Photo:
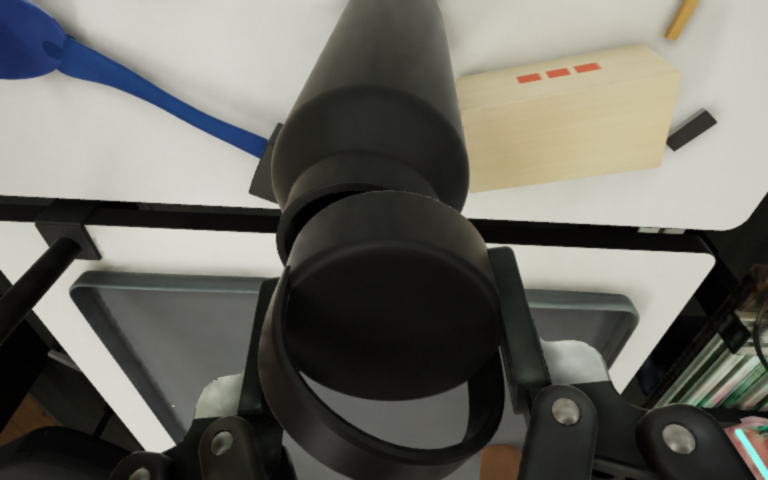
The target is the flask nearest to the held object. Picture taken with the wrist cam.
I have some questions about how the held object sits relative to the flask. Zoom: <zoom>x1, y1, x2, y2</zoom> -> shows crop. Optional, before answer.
<zoom>90, 10, 560, 480</zoom>
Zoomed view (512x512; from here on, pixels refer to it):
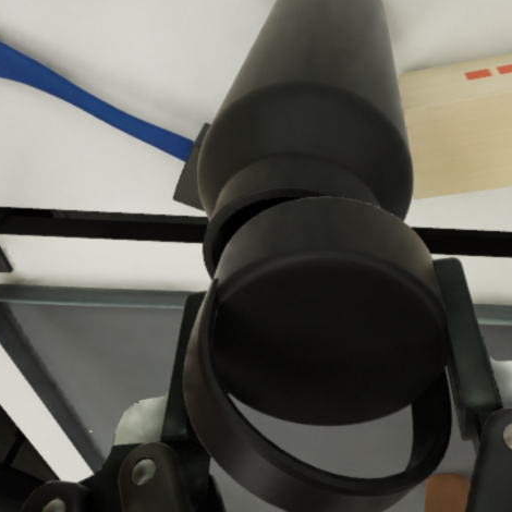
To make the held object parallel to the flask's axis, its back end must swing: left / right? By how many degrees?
left, 0.7°
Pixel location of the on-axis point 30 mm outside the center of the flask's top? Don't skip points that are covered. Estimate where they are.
[281, 351]
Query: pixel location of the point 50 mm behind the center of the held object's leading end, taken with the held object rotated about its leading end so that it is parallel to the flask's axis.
[315, 474]
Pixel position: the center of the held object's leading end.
[326, 290]
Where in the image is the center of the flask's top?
[293, 264]
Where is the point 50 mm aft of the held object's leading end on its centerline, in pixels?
[320, 464]
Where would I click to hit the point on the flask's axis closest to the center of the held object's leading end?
[291, 281]
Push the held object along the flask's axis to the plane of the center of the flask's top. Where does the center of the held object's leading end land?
[327, 273]
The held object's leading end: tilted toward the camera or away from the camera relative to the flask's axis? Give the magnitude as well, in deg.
away, 4.5°
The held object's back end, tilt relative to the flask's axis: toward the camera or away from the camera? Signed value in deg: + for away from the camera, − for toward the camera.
-4.5
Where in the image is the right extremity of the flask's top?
[385, 273]
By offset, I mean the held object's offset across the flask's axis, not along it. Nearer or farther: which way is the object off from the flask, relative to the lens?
Farther
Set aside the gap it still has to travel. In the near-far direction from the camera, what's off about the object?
It's too far from the camera.
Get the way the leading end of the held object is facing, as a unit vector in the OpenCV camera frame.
[0.03, -0.60, 0.80]
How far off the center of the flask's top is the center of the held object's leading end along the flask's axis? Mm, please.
6.9 mm
